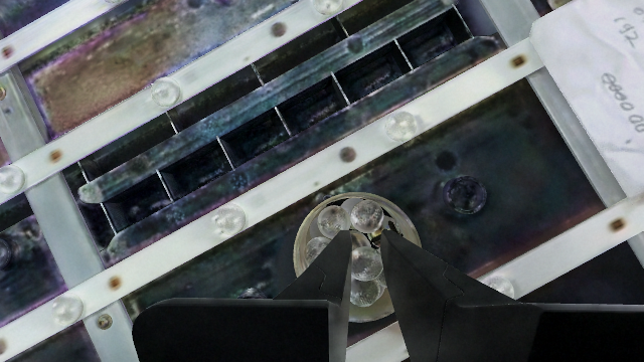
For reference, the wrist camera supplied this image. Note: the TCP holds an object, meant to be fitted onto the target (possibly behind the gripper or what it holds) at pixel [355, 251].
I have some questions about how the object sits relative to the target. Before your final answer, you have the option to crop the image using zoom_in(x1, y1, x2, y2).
zoom_in(300, 190, 410, 300)
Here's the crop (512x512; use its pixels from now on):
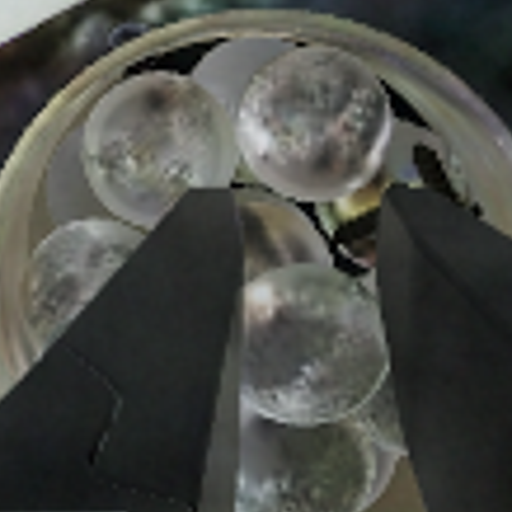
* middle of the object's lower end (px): (303, 339)
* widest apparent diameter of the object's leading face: 174 px
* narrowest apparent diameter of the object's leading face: 151 px
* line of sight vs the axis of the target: 13°
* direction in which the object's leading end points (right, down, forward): [0.04, -0.26, 0.96]
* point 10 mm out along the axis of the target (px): (269, 313)

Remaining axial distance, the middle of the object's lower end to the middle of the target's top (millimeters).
Can't tell exactly from nearly end-on: roughly 0 to 12 mm. A side view would settle it.
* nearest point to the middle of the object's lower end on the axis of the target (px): (267, 309)
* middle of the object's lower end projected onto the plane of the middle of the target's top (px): (293, 316)

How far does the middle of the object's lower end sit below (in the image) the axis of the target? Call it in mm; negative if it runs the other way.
+2.7

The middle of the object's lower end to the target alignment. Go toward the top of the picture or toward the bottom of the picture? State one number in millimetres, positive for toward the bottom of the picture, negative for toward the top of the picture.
-2.7

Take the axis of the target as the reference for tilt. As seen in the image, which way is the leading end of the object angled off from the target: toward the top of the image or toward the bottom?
top

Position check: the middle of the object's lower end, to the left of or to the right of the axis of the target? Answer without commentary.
right
